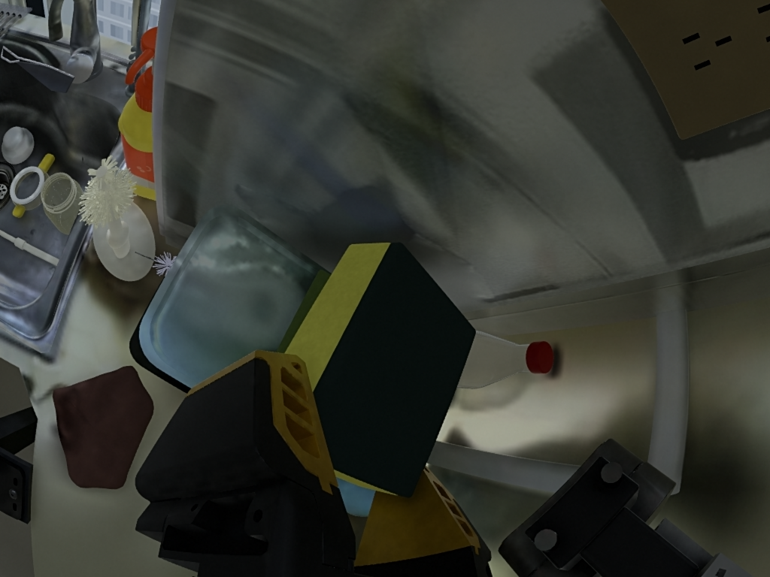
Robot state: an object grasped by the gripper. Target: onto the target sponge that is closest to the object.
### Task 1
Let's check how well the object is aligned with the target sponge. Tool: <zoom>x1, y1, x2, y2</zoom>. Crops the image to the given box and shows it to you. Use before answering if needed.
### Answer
<zoom>100, 70, 520, 490</zoom>
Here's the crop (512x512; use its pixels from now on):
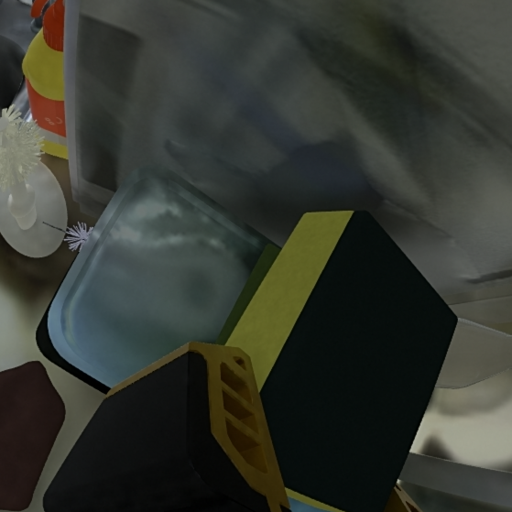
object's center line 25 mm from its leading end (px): [367, 367]
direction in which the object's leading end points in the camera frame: [-0.74, 0.13, 0.66]
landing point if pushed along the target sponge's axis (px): [269, 362]
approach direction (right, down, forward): [-0.55, 0.17, 0.82]
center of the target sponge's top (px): [289, 362]
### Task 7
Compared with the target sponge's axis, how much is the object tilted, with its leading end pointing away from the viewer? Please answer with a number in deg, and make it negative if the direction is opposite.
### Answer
-14
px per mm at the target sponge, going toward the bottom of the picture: 2.0
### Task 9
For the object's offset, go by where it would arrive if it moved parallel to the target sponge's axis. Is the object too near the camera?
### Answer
Yes
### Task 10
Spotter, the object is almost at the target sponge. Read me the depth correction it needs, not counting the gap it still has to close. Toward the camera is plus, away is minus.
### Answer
-11.0 mm
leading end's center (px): [318, 365]
